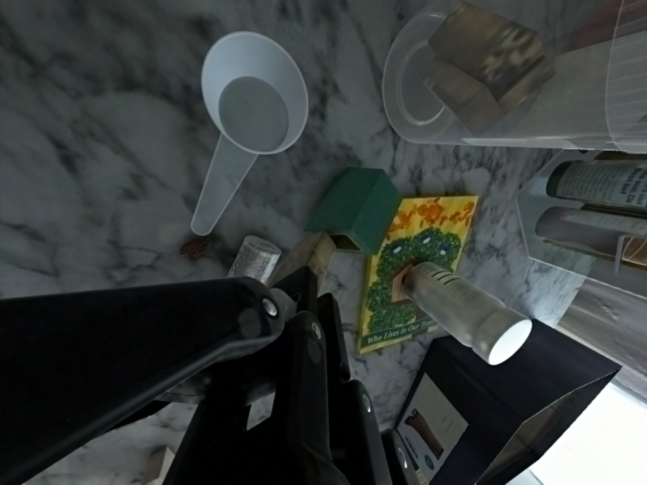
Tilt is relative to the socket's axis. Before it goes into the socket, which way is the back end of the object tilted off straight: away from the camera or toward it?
The back end is tilted 31.8° toward the camera.
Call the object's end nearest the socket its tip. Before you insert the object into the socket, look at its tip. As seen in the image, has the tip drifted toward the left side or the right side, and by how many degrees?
The left side, 3.7 degrees
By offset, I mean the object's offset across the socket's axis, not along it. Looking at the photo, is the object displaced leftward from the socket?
Yes
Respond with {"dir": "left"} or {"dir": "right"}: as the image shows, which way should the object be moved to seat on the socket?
{"dir": "right"}
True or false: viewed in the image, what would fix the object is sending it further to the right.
True
